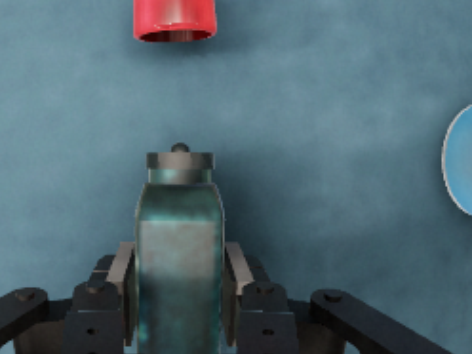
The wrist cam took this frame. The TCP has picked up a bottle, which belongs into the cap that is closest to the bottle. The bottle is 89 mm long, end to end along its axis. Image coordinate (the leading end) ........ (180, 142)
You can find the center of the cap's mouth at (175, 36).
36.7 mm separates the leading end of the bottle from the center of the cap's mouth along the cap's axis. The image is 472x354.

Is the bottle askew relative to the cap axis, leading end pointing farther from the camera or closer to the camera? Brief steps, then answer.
If it were straight, the bottle would be seen about 94° from end-on
It's seen about 87° from end-on
Its tail end leans 94 - 87 = 7° closer to the camera, so its leading end points farther from the camera
Answer: farther

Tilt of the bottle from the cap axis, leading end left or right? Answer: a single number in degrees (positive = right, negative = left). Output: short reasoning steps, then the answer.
Leading end at (180, 142)
50 mm back along its center line: (179, 286)
If it were straight, that would be at (186, 280)
The difference has a component of 7.6 px left
At about 2.8 px/mm, that's 7.6 / 2.8 = 2.7 mm
Its tail end leans asin(2.7 / 50) = 3° that way, so its leading end points right
Answer: 3
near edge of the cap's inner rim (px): (175, 29)
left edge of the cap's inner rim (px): (139, 38)
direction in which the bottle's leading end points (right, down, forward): [0.01, -0.99, -0.11]
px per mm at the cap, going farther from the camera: 0.5
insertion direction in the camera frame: [-0.05, -0.97, -0.23]
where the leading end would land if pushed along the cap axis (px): (174, 34)
